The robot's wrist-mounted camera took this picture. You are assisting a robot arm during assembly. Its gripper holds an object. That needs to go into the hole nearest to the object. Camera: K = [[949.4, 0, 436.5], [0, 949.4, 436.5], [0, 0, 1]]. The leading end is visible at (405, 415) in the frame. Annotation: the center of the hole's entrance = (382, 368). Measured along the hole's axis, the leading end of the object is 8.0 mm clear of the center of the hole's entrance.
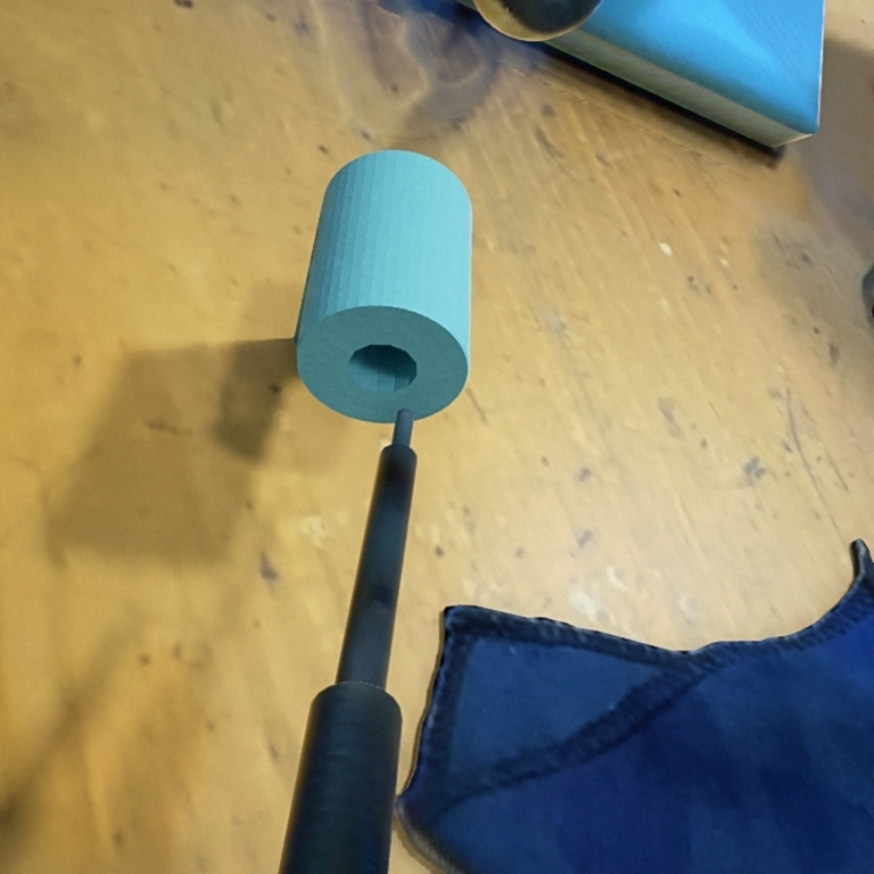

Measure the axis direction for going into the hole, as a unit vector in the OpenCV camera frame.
[0.03, -0.77, 0.63]
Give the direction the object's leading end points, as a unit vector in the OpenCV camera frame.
[0.06, -0.59, 0.81]
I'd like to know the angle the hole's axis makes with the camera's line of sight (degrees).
47°
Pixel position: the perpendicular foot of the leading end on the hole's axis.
(378, 413)
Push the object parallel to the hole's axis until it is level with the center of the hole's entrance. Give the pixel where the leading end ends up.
(408, 370)
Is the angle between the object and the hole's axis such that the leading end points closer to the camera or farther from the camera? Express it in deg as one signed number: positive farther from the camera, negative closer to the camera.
14
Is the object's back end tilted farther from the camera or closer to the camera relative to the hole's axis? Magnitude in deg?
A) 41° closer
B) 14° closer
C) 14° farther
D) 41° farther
B
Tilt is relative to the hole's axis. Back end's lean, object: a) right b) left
b
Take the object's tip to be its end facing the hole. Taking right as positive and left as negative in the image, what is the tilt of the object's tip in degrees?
3°
